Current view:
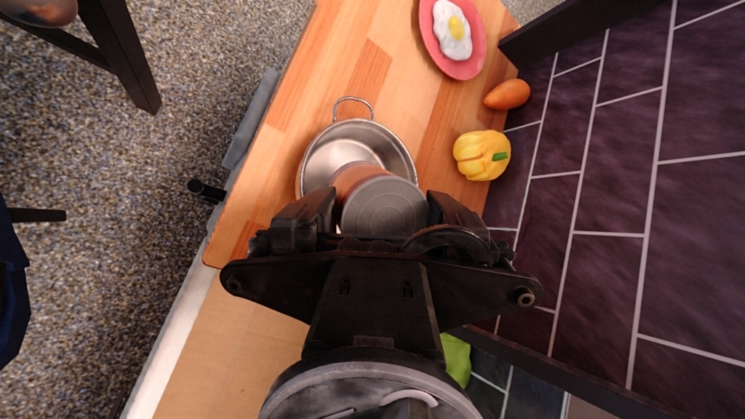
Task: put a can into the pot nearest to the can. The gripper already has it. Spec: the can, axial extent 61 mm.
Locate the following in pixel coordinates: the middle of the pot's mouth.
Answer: (366,186)

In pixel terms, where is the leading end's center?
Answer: (359,193)

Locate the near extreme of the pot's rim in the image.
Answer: (304,195)

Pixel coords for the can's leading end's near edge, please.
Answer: (326,196)

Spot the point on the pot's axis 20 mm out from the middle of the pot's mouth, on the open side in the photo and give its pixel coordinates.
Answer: (381,183)

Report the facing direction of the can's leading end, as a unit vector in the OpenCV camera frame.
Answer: [-0.26, -0.28, 0.92]

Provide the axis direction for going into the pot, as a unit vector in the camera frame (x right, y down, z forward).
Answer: [-0.51, 0.02, 0.86]

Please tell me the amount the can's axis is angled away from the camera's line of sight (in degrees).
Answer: 18.2°

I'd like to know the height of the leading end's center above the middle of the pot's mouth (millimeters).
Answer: 10.1 mm

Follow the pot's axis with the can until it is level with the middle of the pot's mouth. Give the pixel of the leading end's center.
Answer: (352,194)

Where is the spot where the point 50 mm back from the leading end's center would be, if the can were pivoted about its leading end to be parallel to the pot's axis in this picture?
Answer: (404,187)

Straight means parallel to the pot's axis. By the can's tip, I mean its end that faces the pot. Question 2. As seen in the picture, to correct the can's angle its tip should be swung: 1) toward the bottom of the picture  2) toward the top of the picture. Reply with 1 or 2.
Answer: 1

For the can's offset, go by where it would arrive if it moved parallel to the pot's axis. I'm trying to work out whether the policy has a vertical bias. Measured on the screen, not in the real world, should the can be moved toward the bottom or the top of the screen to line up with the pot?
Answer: Top

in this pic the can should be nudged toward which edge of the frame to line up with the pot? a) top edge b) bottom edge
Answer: a

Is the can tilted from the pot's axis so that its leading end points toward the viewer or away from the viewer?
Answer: away

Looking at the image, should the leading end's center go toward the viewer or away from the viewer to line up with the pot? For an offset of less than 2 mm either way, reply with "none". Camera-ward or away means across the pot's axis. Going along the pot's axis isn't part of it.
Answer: away

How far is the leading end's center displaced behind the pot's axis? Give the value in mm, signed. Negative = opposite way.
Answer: -12.5

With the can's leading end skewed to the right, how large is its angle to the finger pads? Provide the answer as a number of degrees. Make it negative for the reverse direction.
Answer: -17.6

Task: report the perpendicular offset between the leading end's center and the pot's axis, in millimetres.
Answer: 13.2 mm
